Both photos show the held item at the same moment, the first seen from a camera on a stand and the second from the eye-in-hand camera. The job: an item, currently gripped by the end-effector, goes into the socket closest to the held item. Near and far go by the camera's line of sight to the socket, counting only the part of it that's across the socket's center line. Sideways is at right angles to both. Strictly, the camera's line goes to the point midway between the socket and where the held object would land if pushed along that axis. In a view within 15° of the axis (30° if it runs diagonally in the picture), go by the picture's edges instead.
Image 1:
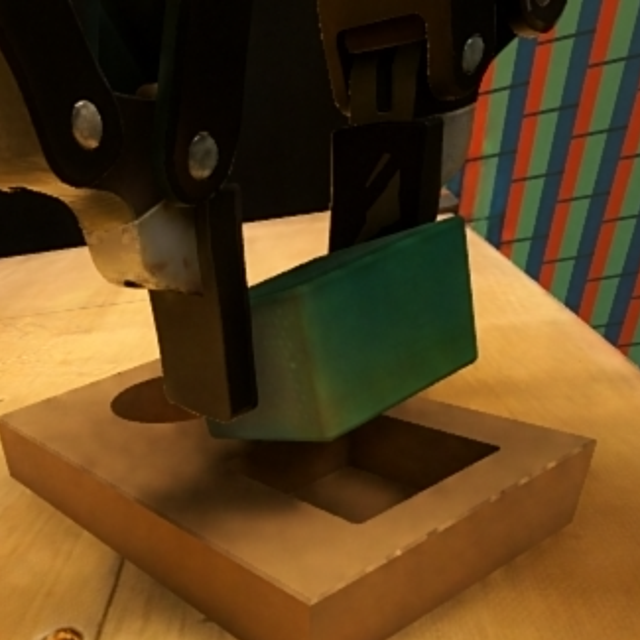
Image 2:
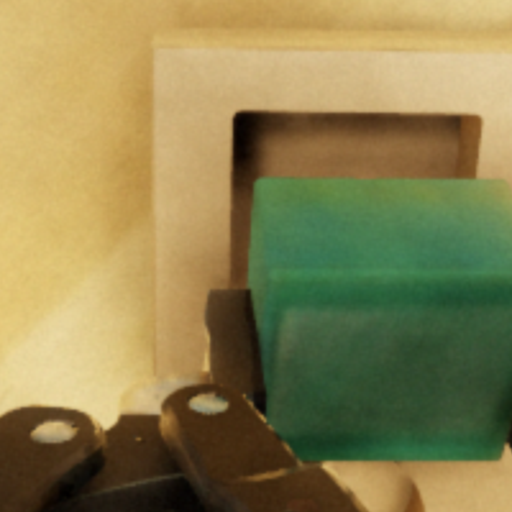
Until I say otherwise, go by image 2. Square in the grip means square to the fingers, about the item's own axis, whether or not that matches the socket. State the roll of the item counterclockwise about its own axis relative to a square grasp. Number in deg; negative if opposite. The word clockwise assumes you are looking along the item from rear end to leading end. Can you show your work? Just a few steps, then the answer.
Across its leading end, its midline runs from (246, 271) to (484, 271)
Square in the fingers, that would run from (246, 272) to (484, 270)
So it's rolled about 1° clockwise
Final answer: -1

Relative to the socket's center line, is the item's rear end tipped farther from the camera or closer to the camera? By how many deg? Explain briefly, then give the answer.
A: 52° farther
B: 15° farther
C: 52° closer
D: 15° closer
Leading end at (365, 271)
20 mm back along its center line: (387, 349)
If it were straight, that would be at (381, 321)
The difference has a component of 30.5 px farther from the camera
At about 6.02 px/mm, that's 30.5 / 6.02 = 5.1 mm
Its rear end leans asin(5.1 / 20) = 15° that way, so its leading end points closer to the camera
Final answer: B

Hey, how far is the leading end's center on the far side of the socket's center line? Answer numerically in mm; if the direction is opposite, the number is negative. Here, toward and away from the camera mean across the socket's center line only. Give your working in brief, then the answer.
Image 2: leading end at (365, 271), socket at (349, 224)
Image 1: leading end at (335, 404), socket at (354, 456)
Let g be the gap along the axis, d the offset away from image 2's camera, and s the offset to the right in image 2
s ≈ 0.2 mm
In image 2 it looks 8.3 mm out along the axis: 0.34 g + 0.94 d = 8.3
In image 1 it looks 10.7 mm out along the axis: 0.9 g + 0.14 d - 0.4 s = 10.7
Solving: g = 11.2 mm, d = 4.8 mm
Final answer: 4.8
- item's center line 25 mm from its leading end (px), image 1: (310, 274)
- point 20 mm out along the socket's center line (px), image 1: (362, 360)
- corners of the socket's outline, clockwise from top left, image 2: (232, 110), (484, 114), (457, 329), (227, 323)
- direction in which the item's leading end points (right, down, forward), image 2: [-0.02, -0.62, 0.79]
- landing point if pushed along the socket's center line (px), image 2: (358, 248)
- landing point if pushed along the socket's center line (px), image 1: (332, 454)
